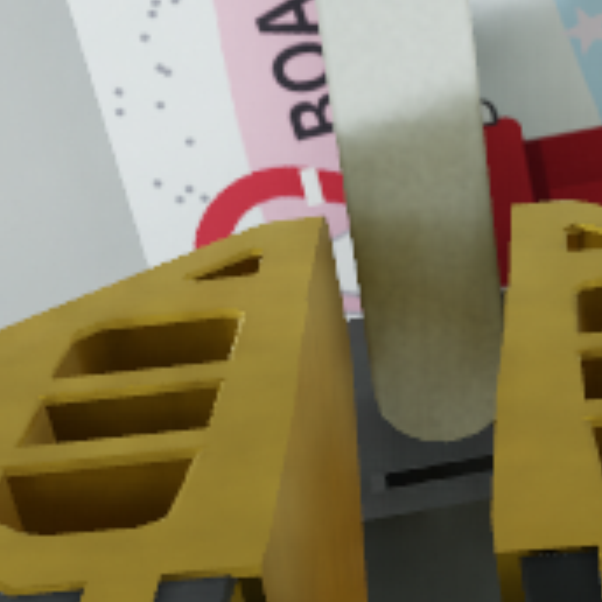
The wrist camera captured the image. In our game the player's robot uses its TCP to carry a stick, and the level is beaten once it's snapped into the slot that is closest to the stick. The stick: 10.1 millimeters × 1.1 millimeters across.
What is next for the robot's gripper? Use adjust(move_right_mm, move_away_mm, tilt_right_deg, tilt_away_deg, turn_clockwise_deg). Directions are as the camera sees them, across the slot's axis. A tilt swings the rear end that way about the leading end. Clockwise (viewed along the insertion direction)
adjust(-0.1, 2.3, -4, -1, 0)

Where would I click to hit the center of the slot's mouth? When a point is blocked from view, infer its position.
(454, 469)

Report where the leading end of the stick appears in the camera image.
(448, 437)

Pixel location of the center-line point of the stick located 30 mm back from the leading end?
(403, 90)

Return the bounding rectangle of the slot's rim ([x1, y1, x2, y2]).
[384, 449, 525, 489]

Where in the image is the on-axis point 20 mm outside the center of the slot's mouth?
(406, 259)

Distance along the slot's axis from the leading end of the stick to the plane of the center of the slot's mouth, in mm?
5.0 mm

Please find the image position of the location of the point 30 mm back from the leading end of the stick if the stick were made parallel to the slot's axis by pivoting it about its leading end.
(372, 99)

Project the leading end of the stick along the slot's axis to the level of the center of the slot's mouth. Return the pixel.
(460, 487)
